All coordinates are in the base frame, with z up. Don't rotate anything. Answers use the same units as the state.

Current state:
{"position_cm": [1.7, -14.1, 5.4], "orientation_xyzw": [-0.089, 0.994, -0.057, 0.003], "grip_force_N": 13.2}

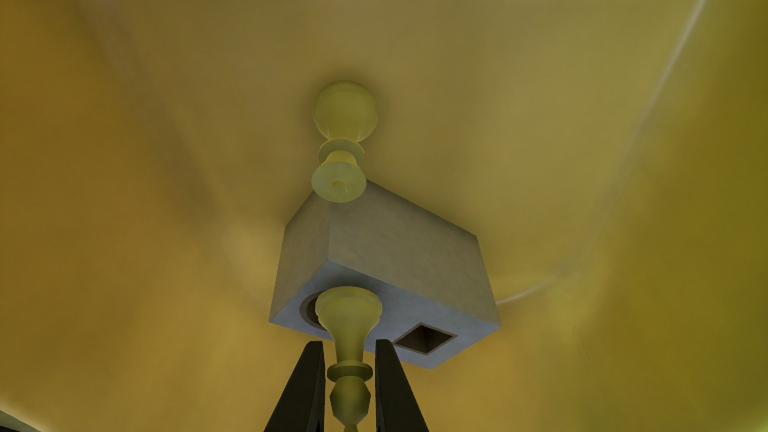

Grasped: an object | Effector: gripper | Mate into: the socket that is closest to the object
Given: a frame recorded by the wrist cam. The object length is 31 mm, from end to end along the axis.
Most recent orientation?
[-0.089, 0.994, -0.057, 0.003]
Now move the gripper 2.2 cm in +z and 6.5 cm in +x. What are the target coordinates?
[8.2, -14.1, 7.6]
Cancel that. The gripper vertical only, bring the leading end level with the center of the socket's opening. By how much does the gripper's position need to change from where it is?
[0.0, 0.0, -0.3]
